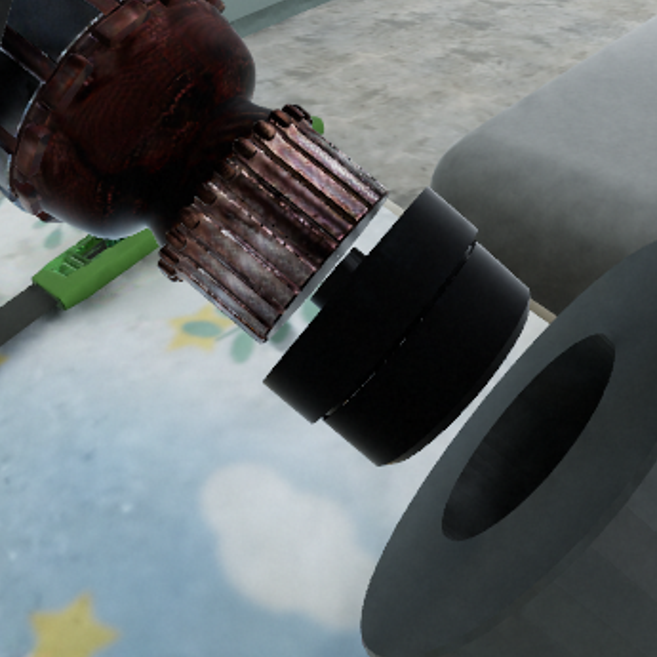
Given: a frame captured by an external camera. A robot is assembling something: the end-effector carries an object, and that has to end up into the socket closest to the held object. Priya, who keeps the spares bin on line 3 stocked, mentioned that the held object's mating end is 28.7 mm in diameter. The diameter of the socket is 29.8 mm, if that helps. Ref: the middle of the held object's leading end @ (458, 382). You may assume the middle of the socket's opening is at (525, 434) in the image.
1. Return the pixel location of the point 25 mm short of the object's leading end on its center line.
(290, 238)
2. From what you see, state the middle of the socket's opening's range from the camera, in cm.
8.4 cm
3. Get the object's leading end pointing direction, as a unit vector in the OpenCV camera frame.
[0.76, 0.65, -0.05]
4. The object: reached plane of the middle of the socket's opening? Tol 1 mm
No
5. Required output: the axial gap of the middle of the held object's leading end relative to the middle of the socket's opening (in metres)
0.0101
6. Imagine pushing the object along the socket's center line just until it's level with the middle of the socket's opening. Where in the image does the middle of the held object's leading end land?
(523, 436)
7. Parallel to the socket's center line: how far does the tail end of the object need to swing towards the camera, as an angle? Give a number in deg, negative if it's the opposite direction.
-1
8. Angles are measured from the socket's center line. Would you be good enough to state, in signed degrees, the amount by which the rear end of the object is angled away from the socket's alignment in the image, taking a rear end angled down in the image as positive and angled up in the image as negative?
-2°
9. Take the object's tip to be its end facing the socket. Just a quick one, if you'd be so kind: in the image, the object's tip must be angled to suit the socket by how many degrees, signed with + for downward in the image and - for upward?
-2°
